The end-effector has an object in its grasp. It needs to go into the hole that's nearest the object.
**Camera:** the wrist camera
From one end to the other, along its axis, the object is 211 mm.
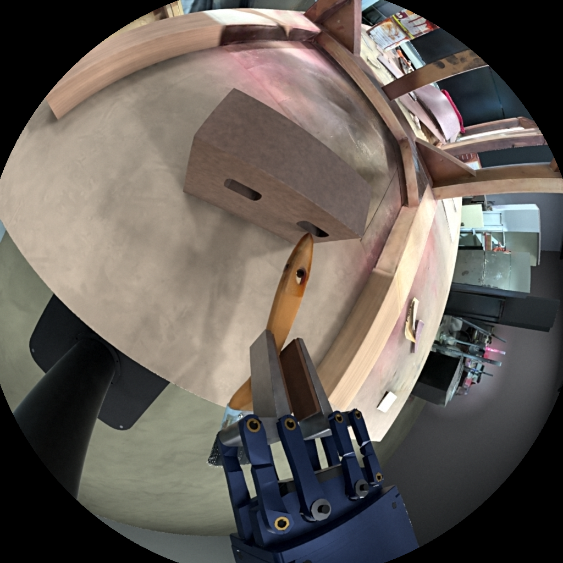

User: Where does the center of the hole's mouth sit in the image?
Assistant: (312, 229)
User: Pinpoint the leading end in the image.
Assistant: (309, 233)
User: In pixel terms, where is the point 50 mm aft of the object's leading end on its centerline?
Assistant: (288, 297)
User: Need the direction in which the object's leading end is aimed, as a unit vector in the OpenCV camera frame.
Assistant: [0.32, -0.94, 0.10]
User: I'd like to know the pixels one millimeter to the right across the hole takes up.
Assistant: 1.4
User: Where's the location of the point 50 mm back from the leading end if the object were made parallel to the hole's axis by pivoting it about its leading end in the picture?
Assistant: (288, 297)
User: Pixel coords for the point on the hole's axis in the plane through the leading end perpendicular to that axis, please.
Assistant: (312, 230)
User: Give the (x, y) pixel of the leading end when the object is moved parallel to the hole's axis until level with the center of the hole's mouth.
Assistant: (309, 232)
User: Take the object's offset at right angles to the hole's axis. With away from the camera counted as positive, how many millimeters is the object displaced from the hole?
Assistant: 6.9 mm
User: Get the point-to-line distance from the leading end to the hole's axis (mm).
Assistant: 7.1 mm
